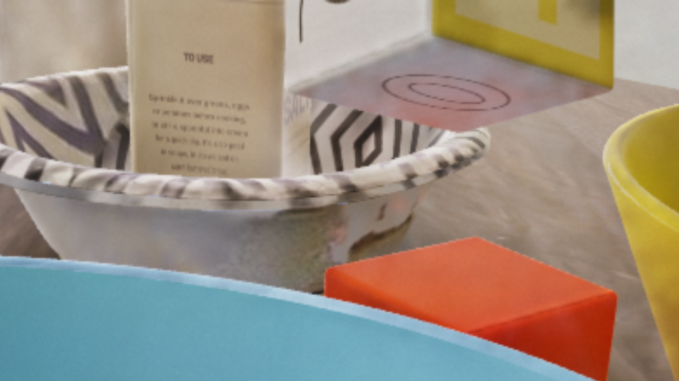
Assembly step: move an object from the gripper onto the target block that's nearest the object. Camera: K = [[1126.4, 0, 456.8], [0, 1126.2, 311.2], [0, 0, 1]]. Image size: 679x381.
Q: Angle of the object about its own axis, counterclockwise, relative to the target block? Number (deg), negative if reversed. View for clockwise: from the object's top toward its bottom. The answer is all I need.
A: -3
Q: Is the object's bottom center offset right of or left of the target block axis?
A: left
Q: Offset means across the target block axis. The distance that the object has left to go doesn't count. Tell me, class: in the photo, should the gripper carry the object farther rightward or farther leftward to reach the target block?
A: It should carry it farther rightward.
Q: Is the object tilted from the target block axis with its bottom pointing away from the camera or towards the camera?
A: towards
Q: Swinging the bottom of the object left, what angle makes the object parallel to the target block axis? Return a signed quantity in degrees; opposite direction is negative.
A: 3
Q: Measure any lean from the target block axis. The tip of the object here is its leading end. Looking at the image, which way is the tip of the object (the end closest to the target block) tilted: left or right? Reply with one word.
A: right
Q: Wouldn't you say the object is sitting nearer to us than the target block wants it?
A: Yes
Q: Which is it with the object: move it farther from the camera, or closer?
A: Move it farther from the camera, 2.6 mm.
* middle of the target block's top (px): (471, 278)
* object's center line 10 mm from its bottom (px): (448, 15)
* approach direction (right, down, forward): [-0.07, 0.93, 0.37]
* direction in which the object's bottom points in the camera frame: [-0.02, 1.00, -0.09]
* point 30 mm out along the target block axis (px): (490, 53)
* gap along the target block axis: 25.1 mm
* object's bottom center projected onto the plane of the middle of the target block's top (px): (434, 282)
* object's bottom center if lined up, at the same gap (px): (487, 92)
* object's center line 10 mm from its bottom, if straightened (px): (453, 11)
